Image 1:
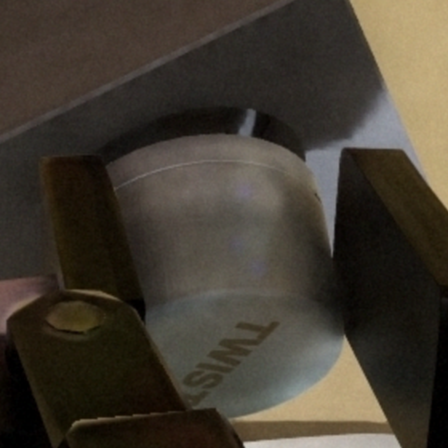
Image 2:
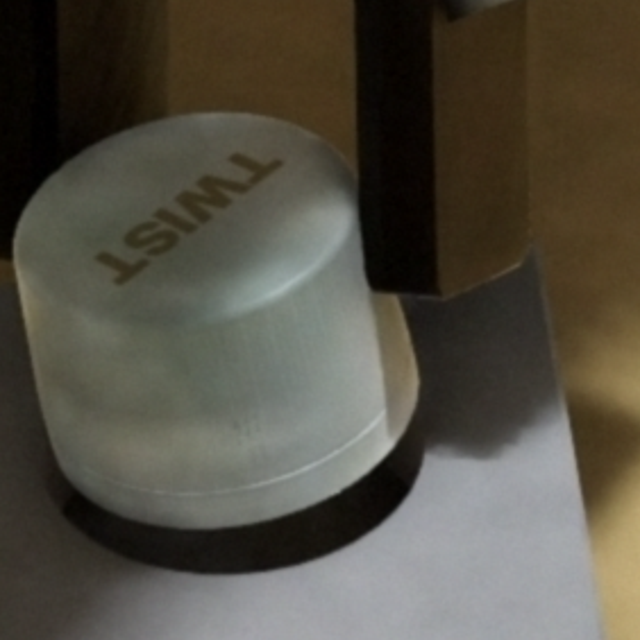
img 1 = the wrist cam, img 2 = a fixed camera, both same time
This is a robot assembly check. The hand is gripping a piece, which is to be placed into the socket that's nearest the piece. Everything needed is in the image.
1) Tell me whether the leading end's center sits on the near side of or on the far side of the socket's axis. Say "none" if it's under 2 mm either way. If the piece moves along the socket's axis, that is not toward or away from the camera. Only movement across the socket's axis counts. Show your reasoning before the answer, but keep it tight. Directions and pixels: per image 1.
Image 1: leading end at (192, 214), socket at (181, 194)
Image 2: leading end at (234, 405), socket at (232, 445)
Let g be the gap along the axis, d the offset away from image 1's camera, and s the offset to the right in image 1
s ≈ 0.4 mm
In image 1 it looks 2.8 mm out along the axis: 0.8 g + 0.59 d = 2.8
In image 2 it looks 3.4 mm out along the axis: 0.74 g - 0.66 d - 0.08 s = 3.4
Solving: g = 4.0 mm, d = -0.7 mm
Answer: none
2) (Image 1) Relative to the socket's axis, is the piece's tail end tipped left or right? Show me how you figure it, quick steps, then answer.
Leading end at (192, 214)
20 mm back along its center line: (219, 349)
If it were straight, that would be at (241, 344)
The difference has a component of 22.6 px left
At about 8.52 px/mm, that's 22.6 / 8.52 = 2.7 mm
Its tail end leans asin(2.7 / 20) = 8° that way, so its leading end points right
Answer: left
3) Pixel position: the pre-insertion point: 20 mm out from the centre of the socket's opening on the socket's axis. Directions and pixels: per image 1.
(229, 320)
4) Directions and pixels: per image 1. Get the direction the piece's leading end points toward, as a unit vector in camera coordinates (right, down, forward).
[-0.08, -0.73, 0.68]
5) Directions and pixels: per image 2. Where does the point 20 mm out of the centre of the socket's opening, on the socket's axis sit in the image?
(220, 270)
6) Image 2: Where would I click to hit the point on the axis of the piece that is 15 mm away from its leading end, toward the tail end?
(202, 273)
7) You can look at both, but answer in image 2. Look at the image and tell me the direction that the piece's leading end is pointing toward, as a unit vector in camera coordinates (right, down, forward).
[0.16, 0.76, 0.63]
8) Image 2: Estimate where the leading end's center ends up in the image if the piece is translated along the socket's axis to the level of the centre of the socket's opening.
(237, 439)
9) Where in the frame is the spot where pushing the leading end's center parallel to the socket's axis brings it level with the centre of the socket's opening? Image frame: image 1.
(183, 190)
